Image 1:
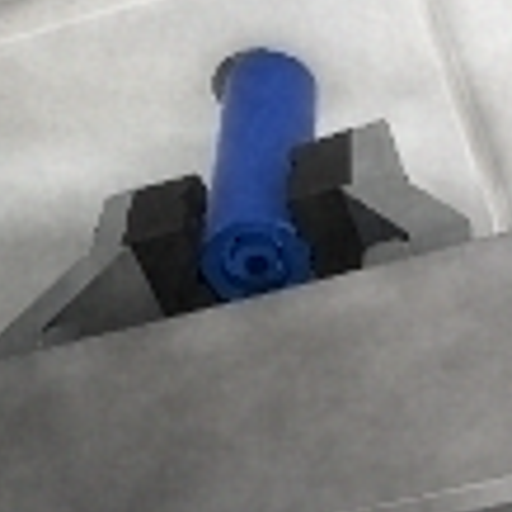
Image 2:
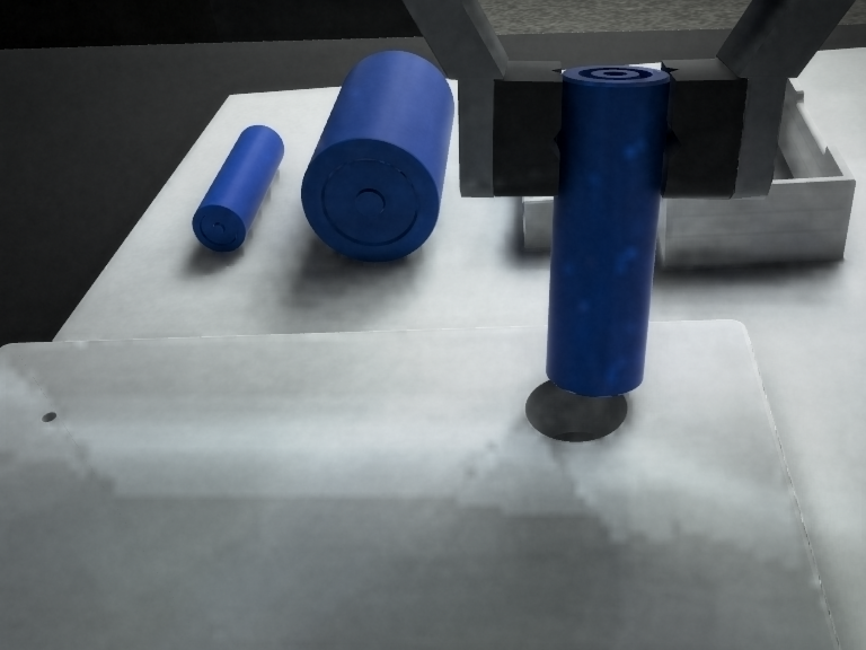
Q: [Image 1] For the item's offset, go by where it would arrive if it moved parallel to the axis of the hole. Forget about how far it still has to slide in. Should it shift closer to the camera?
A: No

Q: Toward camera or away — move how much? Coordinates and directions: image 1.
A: 3.4 mm away from the camera.

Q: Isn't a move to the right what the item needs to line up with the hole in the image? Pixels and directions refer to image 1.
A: No

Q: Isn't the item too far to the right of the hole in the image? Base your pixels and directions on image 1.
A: Yes

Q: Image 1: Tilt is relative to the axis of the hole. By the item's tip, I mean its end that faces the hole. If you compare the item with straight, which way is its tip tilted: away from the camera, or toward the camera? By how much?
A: Away from the camera, 12.5 degrees

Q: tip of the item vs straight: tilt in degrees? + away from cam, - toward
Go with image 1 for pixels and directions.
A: +12.5°
